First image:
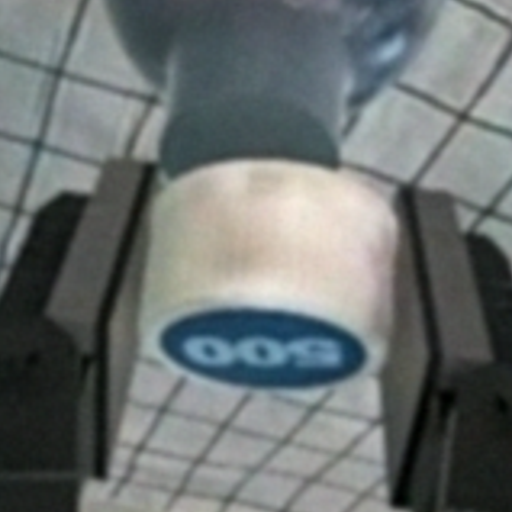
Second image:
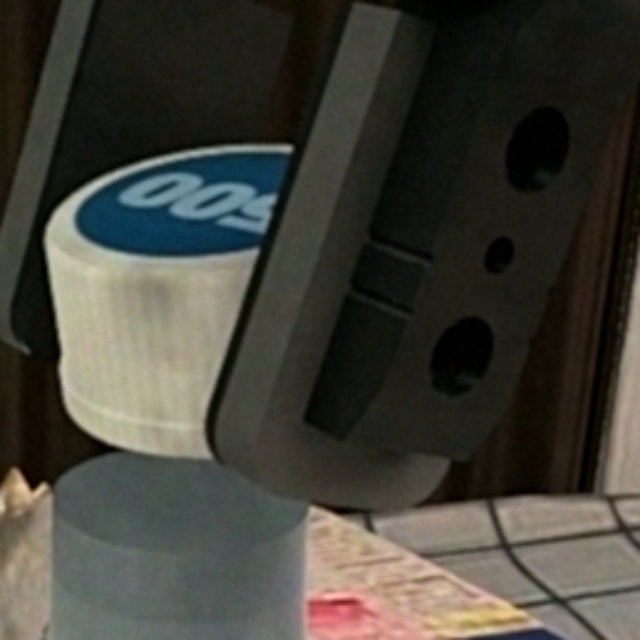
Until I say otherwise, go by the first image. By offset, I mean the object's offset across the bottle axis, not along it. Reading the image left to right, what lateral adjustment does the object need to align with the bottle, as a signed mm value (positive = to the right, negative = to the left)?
-4.1 mm
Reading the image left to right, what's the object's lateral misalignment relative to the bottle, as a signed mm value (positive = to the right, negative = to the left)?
+4.1 mm
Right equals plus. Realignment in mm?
-4.1 mm
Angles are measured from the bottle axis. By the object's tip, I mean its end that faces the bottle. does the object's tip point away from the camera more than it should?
no
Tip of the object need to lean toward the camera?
No
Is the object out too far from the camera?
No
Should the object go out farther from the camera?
Yes
